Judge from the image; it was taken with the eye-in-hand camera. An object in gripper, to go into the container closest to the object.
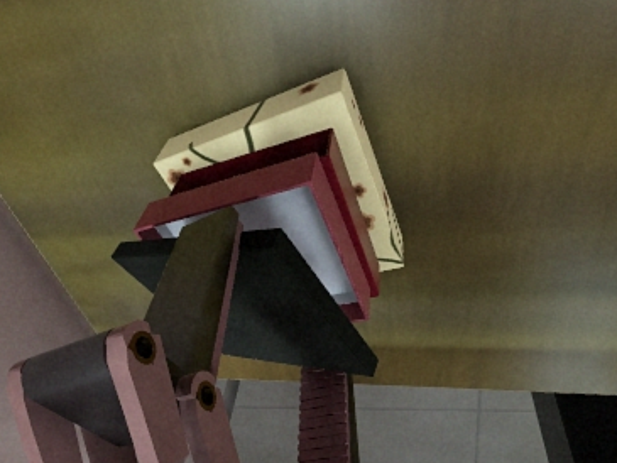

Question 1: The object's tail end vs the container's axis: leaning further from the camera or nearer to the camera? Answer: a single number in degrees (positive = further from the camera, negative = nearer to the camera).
16
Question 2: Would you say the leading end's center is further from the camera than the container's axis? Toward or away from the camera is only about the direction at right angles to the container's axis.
no
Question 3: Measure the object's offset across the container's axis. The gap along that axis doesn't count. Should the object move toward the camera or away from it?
away
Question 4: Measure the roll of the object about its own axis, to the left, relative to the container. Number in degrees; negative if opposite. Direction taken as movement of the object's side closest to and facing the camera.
5
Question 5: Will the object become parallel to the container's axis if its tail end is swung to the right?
yes
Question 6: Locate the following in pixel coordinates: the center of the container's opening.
[255, 277]
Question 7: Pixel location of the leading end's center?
[248, 299]
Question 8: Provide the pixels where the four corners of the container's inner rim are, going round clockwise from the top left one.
[135, 231], [309, 184], [366, 319], [218, 339]
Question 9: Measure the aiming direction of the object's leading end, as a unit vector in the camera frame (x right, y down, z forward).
[0.38, -0.81, 0.45]
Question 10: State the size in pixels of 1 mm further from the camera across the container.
1.5
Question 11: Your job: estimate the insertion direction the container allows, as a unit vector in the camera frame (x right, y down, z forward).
[0.17, -0.71, 0.68]
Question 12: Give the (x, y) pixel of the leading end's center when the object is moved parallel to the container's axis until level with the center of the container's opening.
[262, 250]
